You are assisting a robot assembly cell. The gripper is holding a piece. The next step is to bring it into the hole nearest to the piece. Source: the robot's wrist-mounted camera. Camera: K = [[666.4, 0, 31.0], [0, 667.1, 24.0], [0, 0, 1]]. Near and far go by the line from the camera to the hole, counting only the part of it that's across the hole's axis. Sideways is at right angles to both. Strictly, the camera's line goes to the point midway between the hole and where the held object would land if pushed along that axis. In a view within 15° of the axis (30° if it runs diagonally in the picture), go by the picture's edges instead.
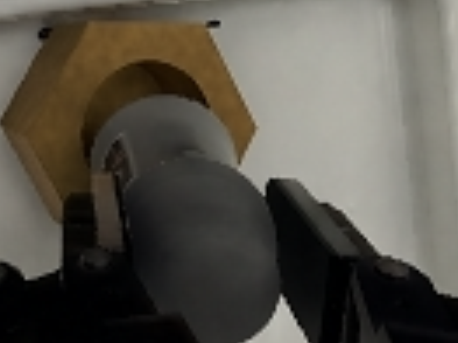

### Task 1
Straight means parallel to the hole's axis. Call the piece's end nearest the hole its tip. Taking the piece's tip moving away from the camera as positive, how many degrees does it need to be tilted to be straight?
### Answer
-14°
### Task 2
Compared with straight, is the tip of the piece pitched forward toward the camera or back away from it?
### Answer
The tip is pitched back away from the camera.
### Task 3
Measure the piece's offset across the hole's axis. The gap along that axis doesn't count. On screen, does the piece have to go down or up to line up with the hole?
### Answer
Up
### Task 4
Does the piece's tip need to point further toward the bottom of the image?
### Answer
Yes
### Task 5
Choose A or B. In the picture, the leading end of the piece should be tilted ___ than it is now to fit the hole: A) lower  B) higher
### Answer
A
